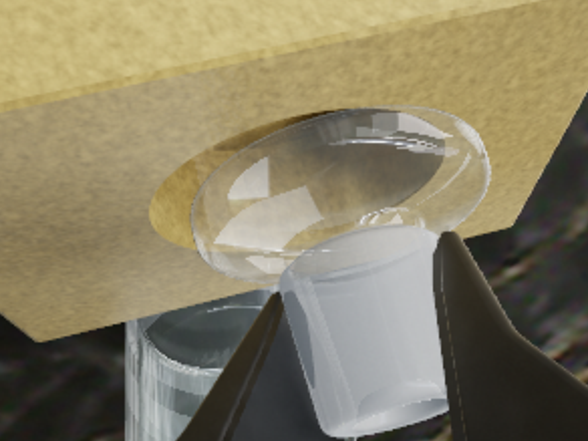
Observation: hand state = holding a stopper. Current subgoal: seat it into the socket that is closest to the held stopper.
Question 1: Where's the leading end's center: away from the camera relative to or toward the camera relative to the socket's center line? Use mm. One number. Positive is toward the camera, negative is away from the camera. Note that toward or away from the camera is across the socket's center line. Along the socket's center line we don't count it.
4
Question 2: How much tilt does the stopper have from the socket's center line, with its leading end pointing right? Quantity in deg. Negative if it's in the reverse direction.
0
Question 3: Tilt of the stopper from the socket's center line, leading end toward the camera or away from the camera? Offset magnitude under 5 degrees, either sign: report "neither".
neither
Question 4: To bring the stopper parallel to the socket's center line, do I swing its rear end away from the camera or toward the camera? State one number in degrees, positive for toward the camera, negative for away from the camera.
-1
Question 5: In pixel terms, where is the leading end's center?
(336, 182)
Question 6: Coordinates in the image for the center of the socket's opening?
(301, 190)
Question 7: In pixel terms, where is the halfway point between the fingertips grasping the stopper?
(387, 300)
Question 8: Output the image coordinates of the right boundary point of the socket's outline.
(445, 150)
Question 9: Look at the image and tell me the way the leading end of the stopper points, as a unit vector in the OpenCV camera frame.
[-0.26, -0.89, 0.36]
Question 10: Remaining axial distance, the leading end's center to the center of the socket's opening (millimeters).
2 mm
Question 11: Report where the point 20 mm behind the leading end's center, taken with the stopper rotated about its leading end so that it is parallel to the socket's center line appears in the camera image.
(379, 329)
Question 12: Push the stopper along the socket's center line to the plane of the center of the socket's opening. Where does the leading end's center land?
(332, 168)
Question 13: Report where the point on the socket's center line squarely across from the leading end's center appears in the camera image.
(305, 204)
